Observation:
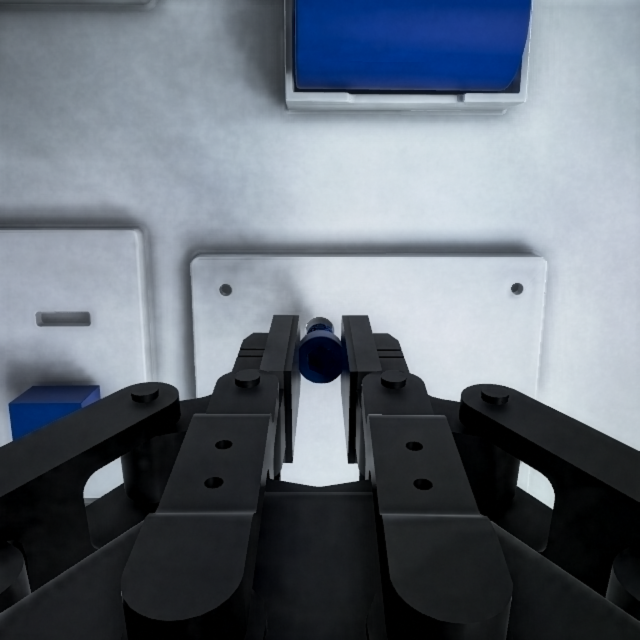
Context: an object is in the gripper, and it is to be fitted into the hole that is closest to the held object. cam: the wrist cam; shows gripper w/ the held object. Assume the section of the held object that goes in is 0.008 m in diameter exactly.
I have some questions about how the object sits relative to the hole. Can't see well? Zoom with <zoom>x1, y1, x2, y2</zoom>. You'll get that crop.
<zoom>270, 290, 370, 390</zoom>
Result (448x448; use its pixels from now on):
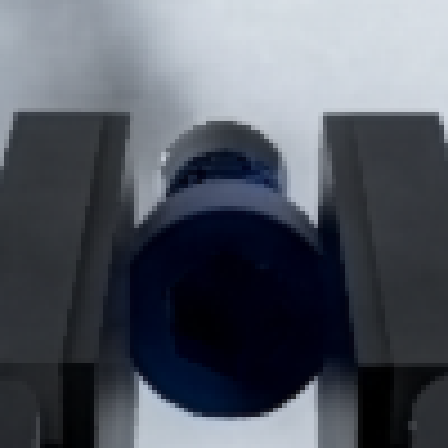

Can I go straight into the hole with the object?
Yes. It's lined up and straight, so push it straight in.

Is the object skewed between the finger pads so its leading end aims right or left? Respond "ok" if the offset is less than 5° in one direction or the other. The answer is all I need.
ok
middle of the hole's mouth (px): (222, 184)
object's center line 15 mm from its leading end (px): (225, 260)
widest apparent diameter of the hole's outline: 128 px
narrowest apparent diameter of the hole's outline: 121 px
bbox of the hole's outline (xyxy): [158, 123, 285, 244]
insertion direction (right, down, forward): [-0.02, -0.22, 0.98]
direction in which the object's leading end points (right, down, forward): [-0.01, -0.19, 0.98]
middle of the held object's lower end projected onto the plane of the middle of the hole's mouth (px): (220, 178)
